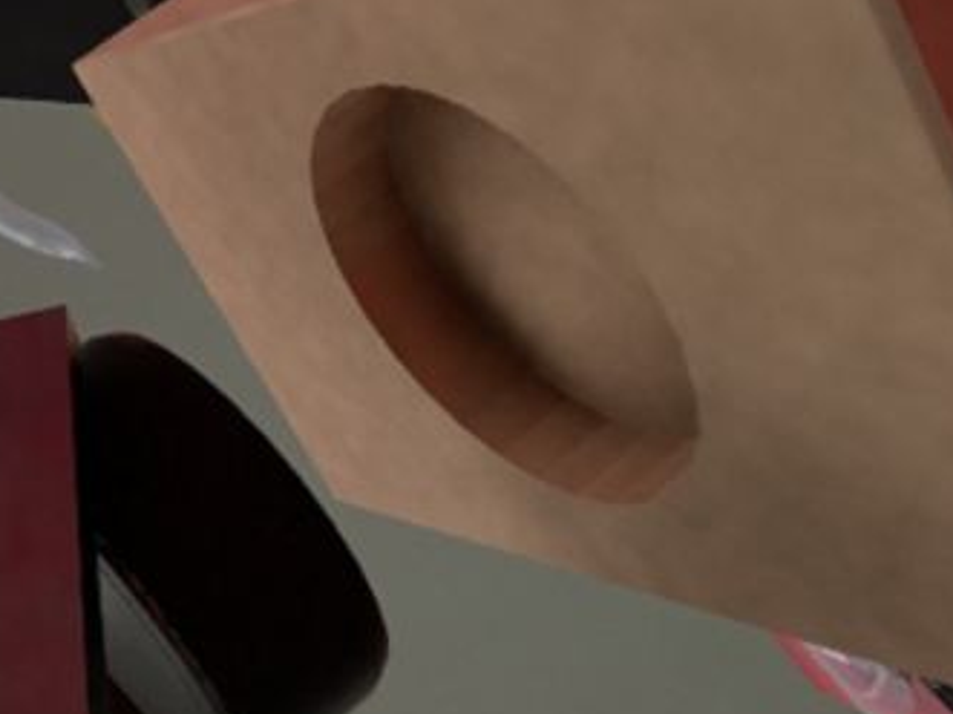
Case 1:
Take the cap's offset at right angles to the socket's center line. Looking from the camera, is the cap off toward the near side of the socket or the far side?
Far side

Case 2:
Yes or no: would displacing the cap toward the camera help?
Yes
